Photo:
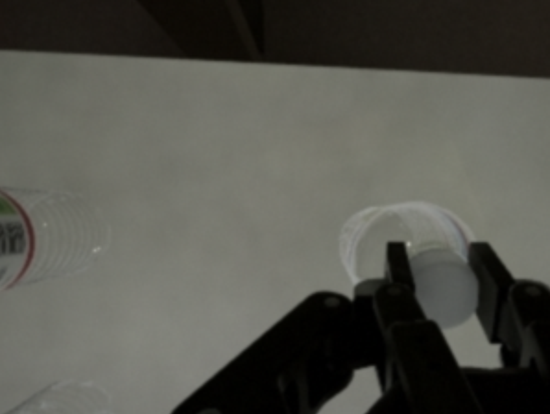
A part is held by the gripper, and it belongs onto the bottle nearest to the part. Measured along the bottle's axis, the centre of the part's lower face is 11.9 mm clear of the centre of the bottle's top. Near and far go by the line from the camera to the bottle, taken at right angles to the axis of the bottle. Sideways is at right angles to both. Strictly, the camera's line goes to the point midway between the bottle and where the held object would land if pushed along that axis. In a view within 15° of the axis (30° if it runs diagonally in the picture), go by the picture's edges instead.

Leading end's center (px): (435, 281)
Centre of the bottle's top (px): (433, 275)
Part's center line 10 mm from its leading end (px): (440, 292)
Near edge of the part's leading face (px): (404, 265)
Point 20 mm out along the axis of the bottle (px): (448, 283)
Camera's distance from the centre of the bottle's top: 18.3 cm
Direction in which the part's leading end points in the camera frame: [0.01, -0.29, 0.96]
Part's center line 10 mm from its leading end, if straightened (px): (442, 286)
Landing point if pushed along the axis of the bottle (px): (427, 277)
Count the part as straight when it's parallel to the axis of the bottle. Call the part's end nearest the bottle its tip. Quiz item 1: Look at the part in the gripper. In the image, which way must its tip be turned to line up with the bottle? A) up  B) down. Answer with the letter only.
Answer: B
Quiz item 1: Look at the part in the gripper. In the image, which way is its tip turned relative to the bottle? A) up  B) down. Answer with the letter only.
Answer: A
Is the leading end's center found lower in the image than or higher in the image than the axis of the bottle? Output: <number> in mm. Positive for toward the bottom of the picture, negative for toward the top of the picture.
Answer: 2
